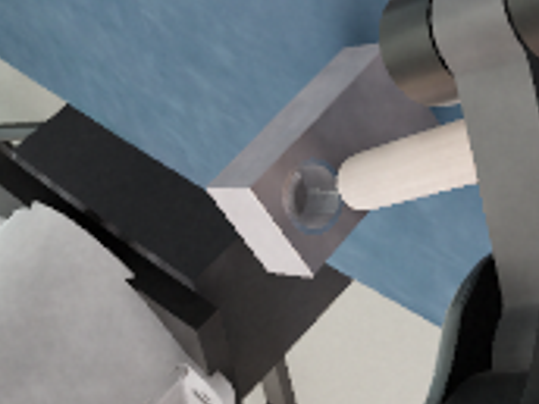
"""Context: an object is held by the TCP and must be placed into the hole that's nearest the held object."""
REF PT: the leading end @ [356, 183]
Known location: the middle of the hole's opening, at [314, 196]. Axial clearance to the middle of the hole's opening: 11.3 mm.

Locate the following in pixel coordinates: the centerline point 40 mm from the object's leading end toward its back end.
[457, 159]
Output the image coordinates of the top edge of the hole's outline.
[314, 164]
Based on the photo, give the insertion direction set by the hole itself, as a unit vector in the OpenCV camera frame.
[-0.68, 0.10, 0.73]
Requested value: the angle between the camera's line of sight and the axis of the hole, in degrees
37°
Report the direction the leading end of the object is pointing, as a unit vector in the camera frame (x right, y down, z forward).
[-0.64, 0.25, 0.73]
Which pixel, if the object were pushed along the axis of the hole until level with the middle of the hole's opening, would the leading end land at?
[330, 183]
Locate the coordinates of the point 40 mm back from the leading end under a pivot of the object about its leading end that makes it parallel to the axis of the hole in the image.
[464, 184]
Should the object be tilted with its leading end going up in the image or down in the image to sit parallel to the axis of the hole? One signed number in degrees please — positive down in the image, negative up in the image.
-8
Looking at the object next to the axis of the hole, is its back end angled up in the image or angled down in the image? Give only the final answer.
Up
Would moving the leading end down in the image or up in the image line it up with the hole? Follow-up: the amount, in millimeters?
Down, 3 mm
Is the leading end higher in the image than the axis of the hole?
Yes
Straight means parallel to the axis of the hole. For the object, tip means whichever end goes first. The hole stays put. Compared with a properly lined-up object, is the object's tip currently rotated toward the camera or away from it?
The tip is rotated 3° away from the camera.
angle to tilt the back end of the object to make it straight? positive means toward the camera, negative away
-3°
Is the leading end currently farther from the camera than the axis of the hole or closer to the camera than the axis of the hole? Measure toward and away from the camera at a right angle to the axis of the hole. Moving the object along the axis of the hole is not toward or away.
Farther
